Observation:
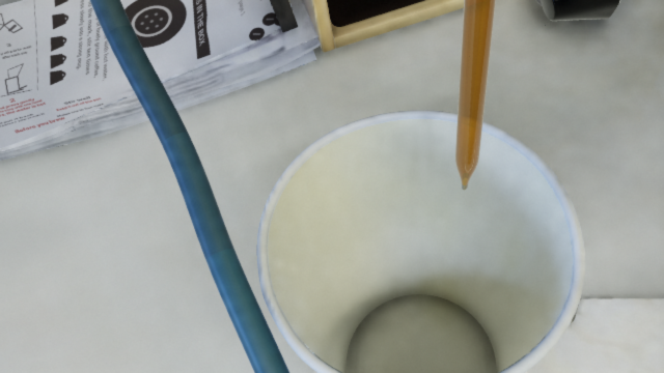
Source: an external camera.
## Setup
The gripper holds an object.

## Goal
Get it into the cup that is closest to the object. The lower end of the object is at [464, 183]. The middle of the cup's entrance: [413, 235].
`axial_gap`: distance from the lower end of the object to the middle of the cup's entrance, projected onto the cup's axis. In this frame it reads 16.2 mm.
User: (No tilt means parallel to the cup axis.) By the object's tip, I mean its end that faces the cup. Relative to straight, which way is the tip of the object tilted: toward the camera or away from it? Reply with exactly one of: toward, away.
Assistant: toward
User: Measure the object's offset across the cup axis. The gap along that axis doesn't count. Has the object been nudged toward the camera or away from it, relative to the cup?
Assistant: Away from it
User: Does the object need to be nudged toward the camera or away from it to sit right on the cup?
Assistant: Toward it
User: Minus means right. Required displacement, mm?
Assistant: 12.9 mm
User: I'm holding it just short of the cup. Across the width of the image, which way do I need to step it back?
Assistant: To the left.
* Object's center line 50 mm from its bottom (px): [477, 31]
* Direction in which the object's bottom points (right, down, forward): [0.12, 0.58, 0.81]
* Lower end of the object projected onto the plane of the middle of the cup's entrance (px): [462, 216]
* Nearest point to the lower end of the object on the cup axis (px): [412, 204]
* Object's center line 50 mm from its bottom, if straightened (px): [476, 37]
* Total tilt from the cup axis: 2 degrees
